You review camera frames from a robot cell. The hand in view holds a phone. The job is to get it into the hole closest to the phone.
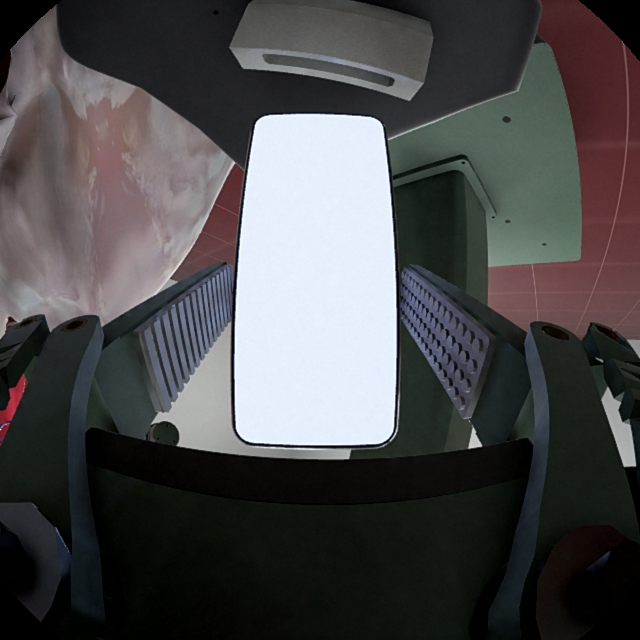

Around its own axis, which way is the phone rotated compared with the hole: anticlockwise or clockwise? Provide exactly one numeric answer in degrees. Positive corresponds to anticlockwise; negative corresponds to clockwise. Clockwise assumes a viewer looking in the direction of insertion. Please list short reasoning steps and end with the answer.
Across its leading end, its midline runs from (263, 117) to (375, 119)
Matched to the hole, that would run from (262, 116) to (375, 120)
So it's rolled about 1° anticlockwise
Answer: +1

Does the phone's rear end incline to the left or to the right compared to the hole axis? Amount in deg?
9° right

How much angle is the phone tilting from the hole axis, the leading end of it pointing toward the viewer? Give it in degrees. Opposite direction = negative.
-27

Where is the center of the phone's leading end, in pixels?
(319, 116)

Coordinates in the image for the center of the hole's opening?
(327, 67)

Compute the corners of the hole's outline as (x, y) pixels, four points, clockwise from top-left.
(260, 53), (396, 78), (391, 88), (265, 63)

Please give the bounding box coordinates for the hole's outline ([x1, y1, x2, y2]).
[260, 53, 396, 88]

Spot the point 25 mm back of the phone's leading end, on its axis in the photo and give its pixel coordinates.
(318, 149)

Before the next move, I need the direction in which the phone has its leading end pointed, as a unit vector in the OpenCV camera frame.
[0.01, -1.00, 0.07]

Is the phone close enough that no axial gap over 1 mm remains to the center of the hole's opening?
No

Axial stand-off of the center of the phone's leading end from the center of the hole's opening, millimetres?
33.0 mm

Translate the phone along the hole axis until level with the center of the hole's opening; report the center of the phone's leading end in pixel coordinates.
(333, 67)
